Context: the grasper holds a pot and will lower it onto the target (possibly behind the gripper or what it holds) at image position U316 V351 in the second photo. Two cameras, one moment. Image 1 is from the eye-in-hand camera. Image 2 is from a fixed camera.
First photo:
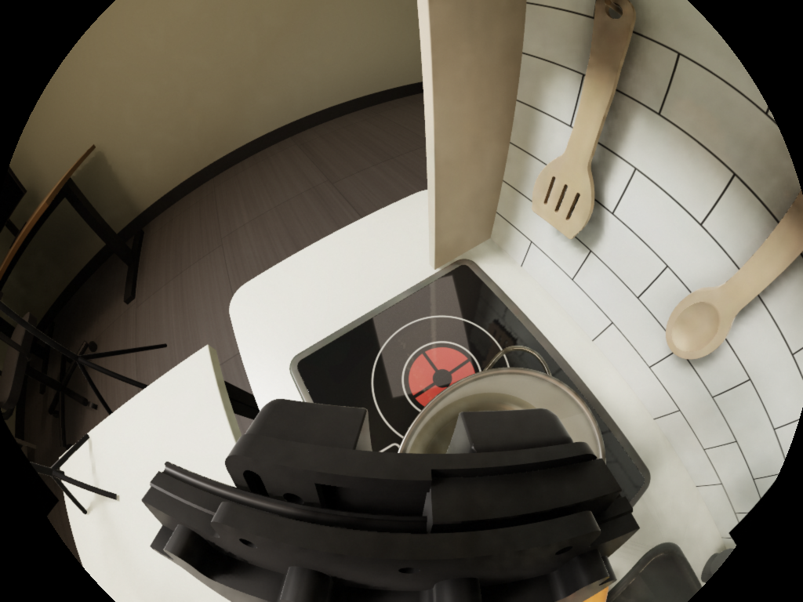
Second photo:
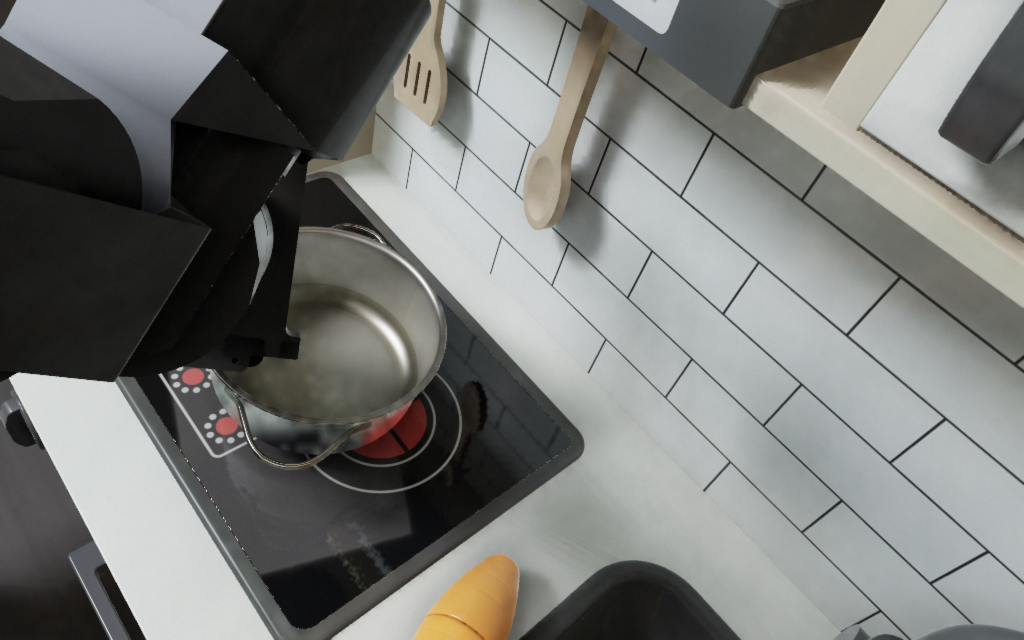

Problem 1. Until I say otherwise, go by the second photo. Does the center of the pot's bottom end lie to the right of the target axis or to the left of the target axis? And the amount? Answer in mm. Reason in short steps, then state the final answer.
Leading end at (317, 372), target at (316, 351)
Gap along the axis ≈ 9.8 mm
Pushed straight on, it lands at (316, 382)
Its miss has a component of 1.1 px to the right
Scale that way ≈ 1.82 px/mm
Offset = 1.1 / 1.82 = 0.6 mm
So: 0.6 mm right
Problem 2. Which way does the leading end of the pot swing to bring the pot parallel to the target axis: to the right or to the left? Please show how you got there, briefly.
Leading end at (317, 372)
50 mm back along its center line: (327, 318)
If it were straight, that would be at (318, 313)
The difference has a component of 8.8 px to the right
At about 2.08 px/mm, that's 8.8 / 2.08 = 4.2 mm
Its back end leans asin(4.2 / 50) = 5° that way, so its leading end points to the left
So: Right
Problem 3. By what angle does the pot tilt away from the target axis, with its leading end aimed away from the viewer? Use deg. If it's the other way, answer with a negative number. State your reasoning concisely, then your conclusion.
If it were straight, the pot would be seen about 35° from end-on
It's seen about 33° from end-on
Its back end leans 35 - 33 = 2° toward the viewer, so its leading end points away from the viewer
So: +2
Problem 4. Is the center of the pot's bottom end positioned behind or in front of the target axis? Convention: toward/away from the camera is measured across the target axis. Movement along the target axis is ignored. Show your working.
Leading end at (317, 372), target at (316, 351)
Gap along the axis ≈ 9.8 mm
Pushed straight on, it lands at (316, 382)
Its miss has a component of 31.0 px toward the viewer
Scale that way ≈ 1.43 px/mm
Offset = 31.0 / 1.43 = 21.7 mm
So: In front
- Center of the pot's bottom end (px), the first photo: (485, 471)
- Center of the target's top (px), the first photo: (480, 441)
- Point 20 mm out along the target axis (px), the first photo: (485, 439)
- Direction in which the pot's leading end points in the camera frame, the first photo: [0.00, 0.47, 0.88]
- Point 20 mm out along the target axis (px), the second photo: (317, 329)
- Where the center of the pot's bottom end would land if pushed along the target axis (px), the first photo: (482, 470)
